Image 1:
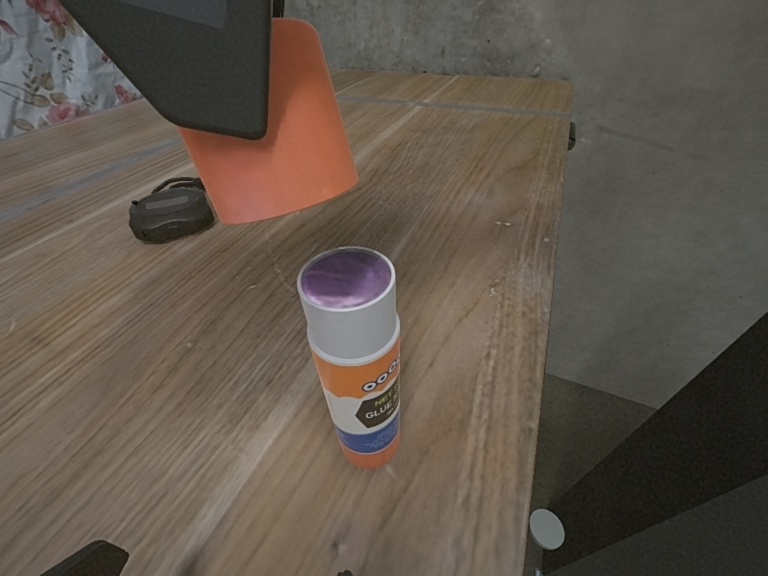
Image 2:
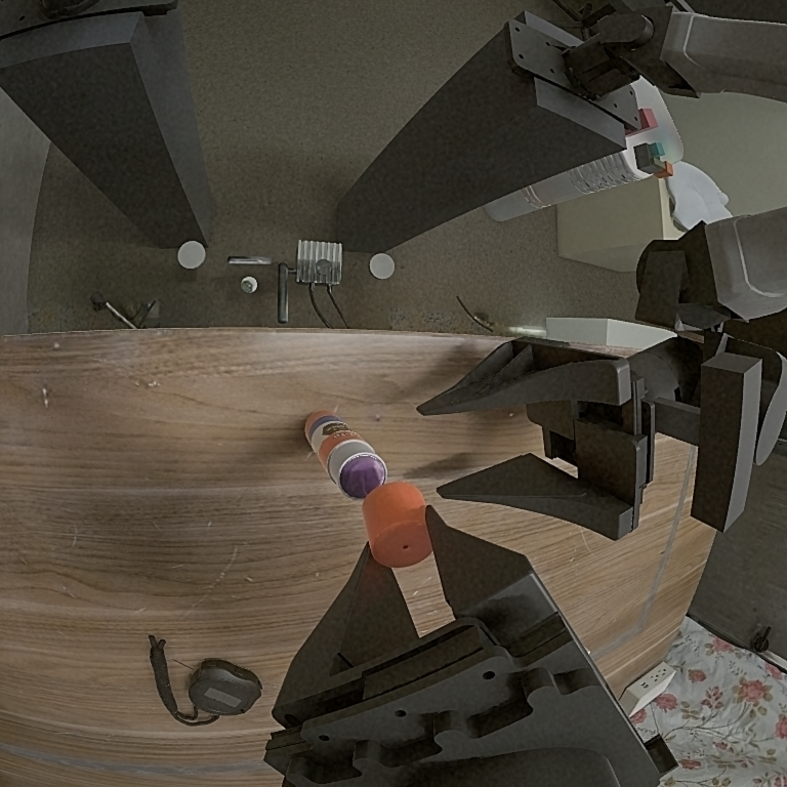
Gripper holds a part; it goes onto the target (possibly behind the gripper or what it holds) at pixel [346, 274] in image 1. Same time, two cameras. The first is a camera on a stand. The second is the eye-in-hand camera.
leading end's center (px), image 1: (291, 197)
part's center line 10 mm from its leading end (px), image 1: (271, 143)
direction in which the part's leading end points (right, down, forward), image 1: [0.23, 0.85, 0.47]
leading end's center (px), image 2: (392, 506)
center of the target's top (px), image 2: (363, 477)
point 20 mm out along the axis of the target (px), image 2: (376, 493)
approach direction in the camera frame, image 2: [-0.35, -0.15, 0.92]
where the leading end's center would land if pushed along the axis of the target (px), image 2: (375, 487)
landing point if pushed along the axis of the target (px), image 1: (312, 285)
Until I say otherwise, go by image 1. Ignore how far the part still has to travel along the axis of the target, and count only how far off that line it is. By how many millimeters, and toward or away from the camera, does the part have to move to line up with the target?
1.7 mm away from the camera.
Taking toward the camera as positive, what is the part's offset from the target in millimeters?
1.7 mm
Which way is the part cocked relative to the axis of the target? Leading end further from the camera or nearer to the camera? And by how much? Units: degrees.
nearer, 16°
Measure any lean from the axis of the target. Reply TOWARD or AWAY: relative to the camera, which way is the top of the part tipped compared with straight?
AWAY
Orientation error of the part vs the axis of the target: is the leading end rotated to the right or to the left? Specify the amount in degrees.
right, 8°
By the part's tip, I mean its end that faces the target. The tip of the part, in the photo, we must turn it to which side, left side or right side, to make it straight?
left
